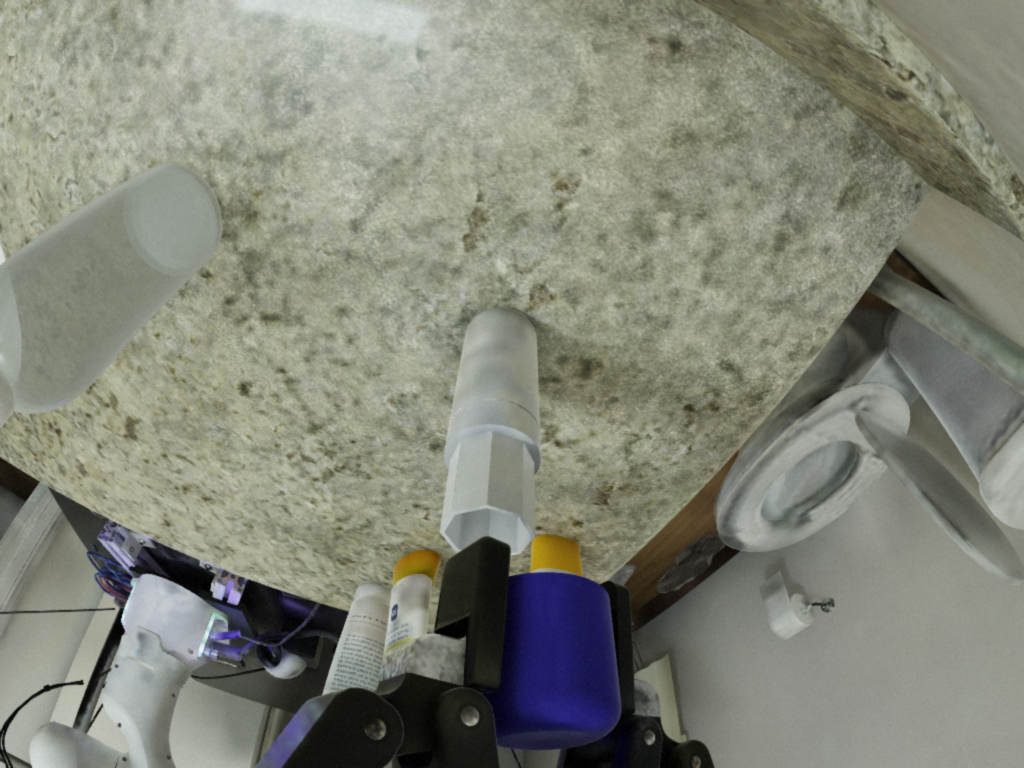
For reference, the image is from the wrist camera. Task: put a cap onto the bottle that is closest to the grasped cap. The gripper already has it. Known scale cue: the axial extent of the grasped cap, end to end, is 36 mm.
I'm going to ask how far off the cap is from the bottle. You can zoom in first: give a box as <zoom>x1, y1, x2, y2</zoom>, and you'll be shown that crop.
<zoom>290, 248, 810, 768</zoom>
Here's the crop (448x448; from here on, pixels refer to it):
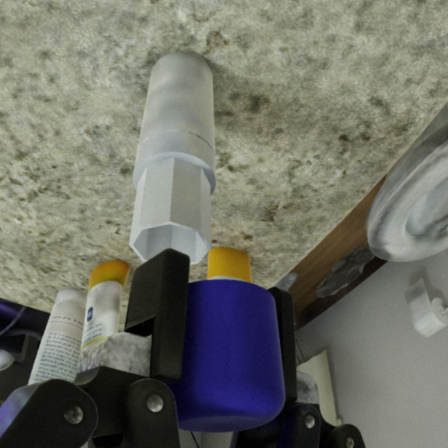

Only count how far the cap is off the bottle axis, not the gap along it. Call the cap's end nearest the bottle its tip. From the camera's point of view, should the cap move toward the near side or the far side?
Toward the far side.

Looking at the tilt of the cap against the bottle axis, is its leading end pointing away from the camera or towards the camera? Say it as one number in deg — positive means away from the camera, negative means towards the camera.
1

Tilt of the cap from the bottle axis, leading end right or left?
left

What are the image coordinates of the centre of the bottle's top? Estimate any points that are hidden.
(170, 247)

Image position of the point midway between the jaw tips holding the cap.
(216, 280)

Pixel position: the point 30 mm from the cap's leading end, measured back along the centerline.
(218, 403)

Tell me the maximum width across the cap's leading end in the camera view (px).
120 px

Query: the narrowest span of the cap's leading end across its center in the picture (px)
54 px

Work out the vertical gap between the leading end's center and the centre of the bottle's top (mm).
32.1 mm

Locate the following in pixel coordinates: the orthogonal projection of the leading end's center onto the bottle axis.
(164, 325)

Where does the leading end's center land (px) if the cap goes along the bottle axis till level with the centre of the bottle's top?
(214, 227)

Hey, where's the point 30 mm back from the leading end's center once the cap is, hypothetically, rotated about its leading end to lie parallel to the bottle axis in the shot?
(215, 404)
